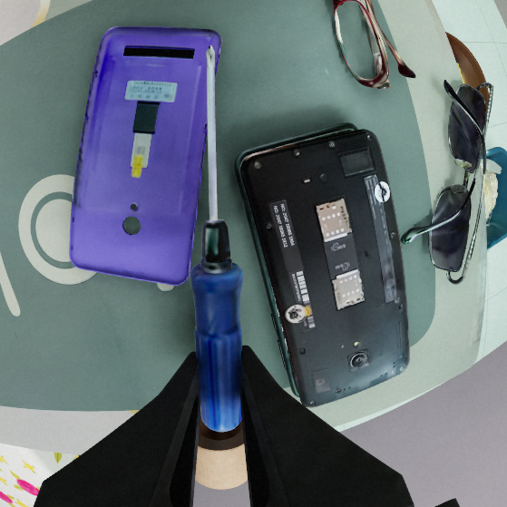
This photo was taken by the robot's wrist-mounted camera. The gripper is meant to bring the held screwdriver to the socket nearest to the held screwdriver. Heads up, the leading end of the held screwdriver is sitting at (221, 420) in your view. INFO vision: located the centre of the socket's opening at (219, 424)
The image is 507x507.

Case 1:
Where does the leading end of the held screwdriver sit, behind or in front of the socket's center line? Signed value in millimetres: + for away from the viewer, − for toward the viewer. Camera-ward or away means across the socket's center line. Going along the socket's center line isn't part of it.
-9.2
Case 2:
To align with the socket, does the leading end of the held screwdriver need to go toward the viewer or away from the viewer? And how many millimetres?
Away, 9.2 mm
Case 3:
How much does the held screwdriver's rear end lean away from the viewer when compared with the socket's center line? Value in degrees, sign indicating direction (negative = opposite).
-4.5
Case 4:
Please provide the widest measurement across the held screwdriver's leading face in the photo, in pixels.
35 px
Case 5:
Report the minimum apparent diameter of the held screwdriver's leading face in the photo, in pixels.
25 px
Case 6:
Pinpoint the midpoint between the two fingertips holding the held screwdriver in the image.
(220, 360)
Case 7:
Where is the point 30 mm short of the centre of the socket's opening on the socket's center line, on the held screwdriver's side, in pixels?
(216, 374)
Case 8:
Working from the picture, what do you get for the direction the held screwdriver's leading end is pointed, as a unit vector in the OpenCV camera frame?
[0.02, 0.97, 0.23]
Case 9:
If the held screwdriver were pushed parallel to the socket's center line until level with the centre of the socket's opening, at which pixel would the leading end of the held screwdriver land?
(222, 438)
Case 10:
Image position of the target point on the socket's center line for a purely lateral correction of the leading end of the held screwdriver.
(218, 406)
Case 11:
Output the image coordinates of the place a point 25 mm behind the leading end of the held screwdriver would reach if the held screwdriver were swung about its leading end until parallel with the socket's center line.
(219, 375)
